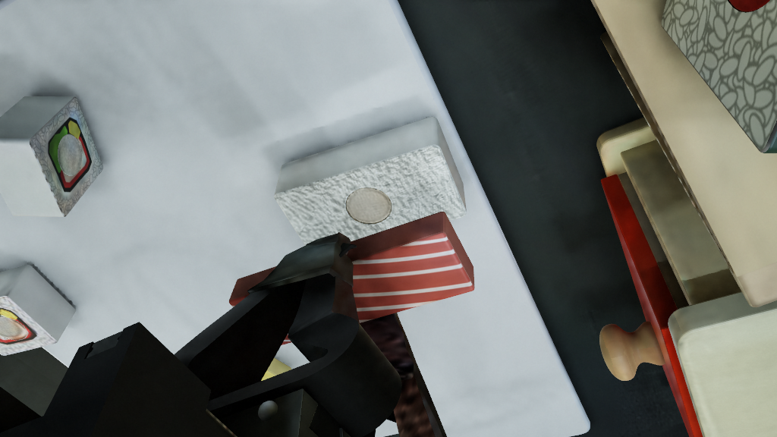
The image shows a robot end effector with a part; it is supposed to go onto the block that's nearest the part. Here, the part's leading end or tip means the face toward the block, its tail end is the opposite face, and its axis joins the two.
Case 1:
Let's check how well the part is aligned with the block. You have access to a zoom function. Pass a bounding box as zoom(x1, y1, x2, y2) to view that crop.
zoom(110, 0, 540, 430)
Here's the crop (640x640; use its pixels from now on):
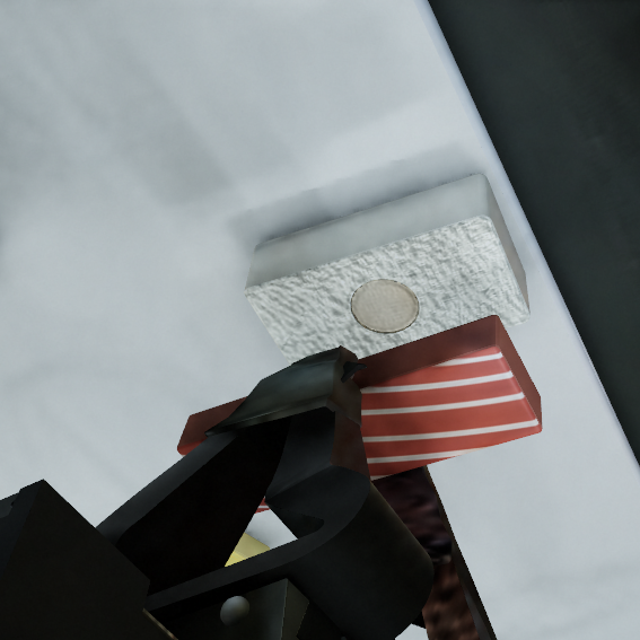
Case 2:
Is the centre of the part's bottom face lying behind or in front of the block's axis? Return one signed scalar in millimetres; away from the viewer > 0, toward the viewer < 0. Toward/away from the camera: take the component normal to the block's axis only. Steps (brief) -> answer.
Leading end at (359, 406), block at (387, 306)
Gap along the axis ≈ 52.3 mm
Pushed straight on, it lands at (377, 267)
Its miss has a component of 37.5 px toward the viewer
Scale that way ≈ 2.96 px/mm
Offset = 37.5 / 2.96 = 12.7 mm
Answer: -12.7
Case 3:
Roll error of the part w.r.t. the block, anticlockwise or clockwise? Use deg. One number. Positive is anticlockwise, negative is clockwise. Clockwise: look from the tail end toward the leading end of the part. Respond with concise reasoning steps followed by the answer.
Across its leading end, its midline runs from (216, 450) to (520, 355)
Matched to the block, that would run from (211, 443) to (524, 364)
So it's rolled about 4° anticlockwise
Answer: 4
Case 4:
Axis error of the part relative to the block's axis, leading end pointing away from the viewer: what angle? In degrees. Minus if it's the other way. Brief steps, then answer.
If it were straight, the part would be seen about 45° from end-on
It's seen about 44° from end-on
Its tail end leans 45 - 44 = 1° toward the viewer, so its leading end points away from the viewer
Answer: 1
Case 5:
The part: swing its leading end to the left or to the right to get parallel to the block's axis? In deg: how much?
left, 1 deg
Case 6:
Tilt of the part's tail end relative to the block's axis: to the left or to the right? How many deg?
left, 1 deg
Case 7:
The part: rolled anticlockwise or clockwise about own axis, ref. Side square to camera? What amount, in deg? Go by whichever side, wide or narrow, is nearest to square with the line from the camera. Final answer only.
anticlockwise, 35 deg
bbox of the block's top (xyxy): [240, 212, 532, 386]
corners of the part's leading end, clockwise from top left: (185, 414), (497, 310), (542, 397), (245, 484)
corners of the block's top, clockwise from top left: (240, 290), (487, 212), (532, 322), (302, 386)
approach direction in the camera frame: [0.04, -0.63, 0.77]
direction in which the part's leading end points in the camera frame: [0.06, -0.62, 0.78]
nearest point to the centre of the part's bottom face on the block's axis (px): (372, 447)
